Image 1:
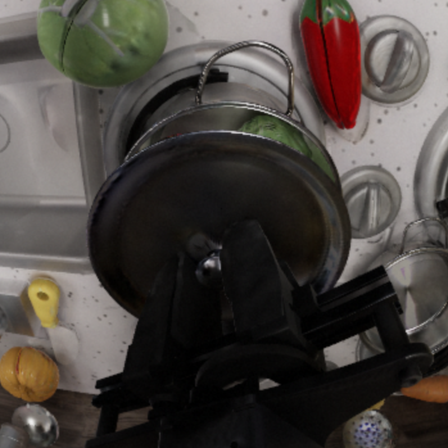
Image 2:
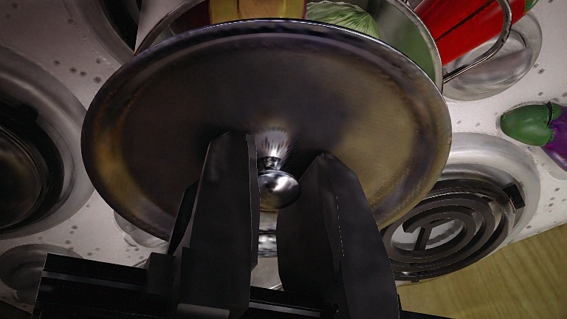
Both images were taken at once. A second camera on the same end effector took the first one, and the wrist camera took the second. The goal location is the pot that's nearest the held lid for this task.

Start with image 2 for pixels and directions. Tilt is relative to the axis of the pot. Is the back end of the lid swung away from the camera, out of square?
Yes
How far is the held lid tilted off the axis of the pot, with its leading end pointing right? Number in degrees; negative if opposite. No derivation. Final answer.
3
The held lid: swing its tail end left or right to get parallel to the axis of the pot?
right
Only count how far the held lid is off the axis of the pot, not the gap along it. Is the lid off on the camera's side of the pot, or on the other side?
the camera's side
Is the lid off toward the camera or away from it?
toward
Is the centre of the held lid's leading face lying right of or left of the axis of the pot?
left
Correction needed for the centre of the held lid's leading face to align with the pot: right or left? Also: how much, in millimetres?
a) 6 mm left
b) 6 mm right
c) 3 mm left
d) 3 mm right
b
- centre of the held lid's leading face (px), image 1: [218, 249]
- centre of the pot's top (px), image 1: [228, 218]
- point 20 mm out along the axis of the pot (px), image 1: [229, 247]
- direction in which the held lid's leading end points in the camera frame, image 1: [0.00, -0.57, 0.82]
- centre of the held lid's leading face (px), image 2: [268, 152]
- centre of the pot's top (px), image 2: [286, 116]
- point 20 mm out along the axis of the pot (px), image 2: [294, 167]
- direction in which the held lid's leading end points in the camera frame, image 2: [-0.05, -0.77, 0.63]
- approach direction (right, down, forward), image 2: [-0.11, -0.73, 0.67]
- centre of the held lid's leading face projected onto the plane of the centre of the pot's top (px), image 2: [264, 117]
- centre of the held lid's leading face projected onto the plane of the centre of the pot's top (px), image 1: [219, 229]
